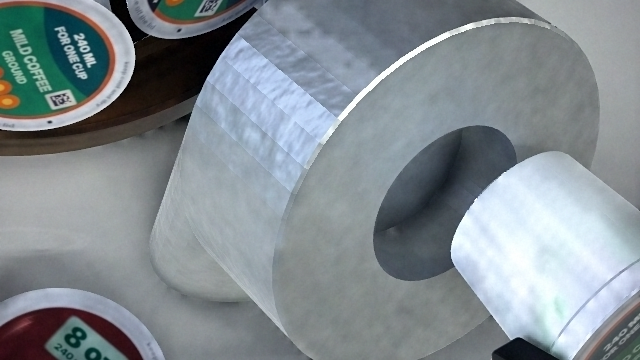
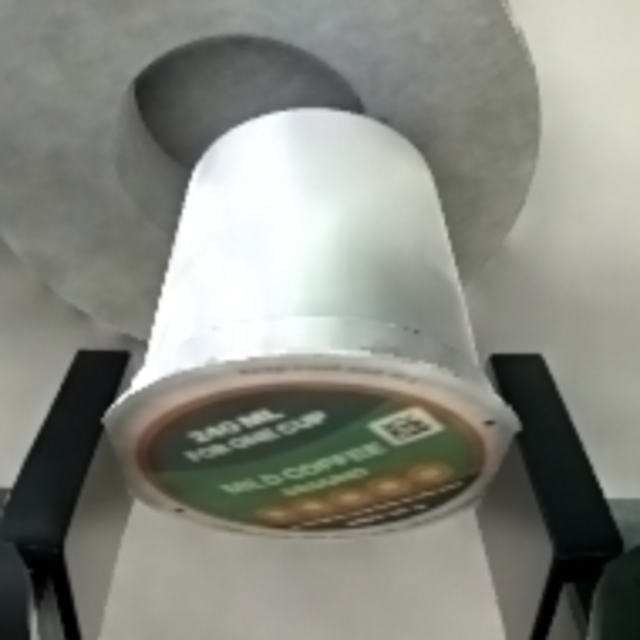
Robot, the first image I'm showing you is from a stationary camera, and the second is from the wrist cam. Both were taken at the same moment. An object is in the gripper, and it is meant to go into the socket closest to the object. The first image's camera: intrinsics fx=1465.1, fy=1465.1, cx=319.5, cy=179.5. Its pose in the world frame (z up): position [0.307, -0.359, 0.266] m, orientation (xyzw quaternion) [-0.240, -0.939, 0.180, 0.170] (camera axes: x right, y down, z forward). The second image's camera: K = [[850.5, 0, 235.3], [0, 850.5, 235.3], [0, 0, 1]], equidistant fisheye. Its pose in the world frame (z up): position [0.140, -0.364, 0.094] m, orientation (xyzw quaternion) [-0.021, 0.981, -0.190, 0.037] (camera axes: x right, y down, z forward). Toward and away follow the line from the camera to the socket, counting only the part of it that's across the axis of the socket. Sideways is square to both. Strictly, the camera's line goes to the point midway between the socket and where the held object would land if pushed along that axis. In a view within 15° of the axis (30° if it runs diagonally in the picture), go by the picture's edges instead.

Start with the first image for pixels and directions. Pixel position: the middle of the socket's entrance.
[446, 205]

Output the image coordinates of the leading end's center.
[508, 207]

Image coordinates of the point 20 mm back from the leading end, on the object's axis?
[565, 266]

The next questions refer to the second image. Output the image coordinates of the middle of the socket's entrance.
[241, 155]

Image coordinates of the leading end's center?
[312, 192]

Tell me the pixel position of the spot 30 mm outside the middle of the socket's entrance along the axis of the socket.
[224, 283]

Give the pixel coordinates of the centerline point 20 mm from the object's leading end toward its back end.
[312, 302]

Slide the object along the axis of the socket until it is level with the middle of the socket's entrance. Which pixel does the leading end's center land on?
[312, 160]

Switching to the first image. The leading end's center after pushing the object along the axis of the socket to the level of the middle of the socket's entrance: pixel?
[484, 188]

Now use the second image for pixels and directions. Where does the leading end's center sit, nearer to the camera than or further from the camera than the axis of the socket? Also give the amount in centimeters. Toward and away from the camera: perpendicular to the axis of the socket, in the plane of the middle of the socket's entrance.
0.00 cm

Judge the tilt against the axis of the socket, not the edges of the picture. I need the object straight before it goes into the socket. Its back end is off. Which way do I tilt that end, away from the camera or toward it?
Toward the camera.

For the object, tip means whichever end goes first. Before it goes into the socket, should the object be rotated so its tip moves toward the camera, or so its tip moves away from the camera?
It should be rotated so its tip moves away from the camera.

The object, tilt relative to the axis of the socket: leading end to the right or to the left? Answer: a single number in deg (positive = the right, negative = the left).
-2

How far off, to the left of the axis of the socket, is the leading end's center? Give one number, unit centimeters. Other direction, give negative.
-1.11

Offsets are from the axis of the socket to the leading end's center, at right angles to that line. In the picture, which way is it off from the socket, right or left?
right
